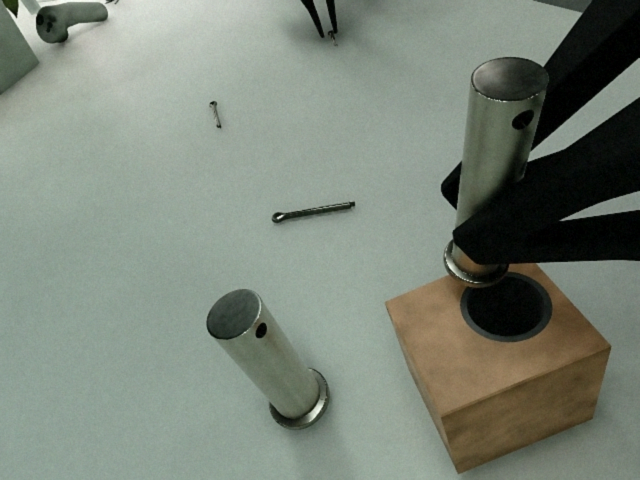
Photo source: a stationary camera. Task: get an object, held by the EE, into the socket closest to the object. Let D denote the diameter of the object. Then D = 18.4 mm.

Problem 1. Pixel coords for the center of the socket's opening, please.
(504, 304)

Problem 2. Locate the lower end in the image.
(475, 261)

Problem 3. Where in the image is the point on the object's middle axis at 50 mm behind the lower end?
(499, 131)

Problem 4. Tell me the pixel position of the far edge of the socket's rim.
(501, 276)

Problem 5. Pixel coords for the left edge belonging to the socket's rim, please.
(466, 305)

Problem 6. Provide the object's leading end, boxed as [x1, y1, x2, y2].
[443, 236, 508, 288]

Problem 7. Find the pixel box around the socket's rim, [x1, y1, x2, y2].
[466, 276, 544, 336]

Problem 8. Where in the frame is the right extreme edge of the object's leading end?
(508, 262)

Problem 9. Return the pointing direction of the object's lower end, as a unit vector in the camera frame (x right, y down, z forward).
[0.18, 0.58, 0.80]

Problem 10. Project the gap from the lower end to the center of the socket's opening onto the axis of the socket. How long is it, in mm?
12.6 mm

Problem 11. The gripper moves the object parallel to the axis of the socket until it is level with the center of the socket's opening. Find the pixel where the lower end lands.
(478, 287)

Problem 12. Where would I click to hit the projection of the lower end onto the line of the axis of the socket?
(503, 278)

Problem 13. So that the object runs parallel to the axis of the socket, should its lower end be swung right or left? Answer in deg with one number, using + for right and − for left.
9

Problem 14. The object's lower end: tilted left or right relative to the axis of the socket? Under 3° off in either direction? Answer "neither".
left

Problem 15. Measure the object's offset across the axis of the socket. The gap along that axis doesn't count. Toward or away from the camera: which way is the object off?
Away from the camera

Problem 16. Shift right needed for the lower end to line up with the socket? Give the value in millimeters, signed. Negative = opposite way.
7.2

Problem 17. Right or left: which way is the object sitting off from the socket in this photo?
left

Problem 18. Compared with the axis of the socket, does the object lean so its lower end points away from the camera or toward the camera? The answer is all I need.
away

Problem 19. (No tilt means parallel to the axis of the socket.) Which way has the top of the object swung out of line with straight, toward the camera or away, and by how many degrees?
Toward the camera, 7°
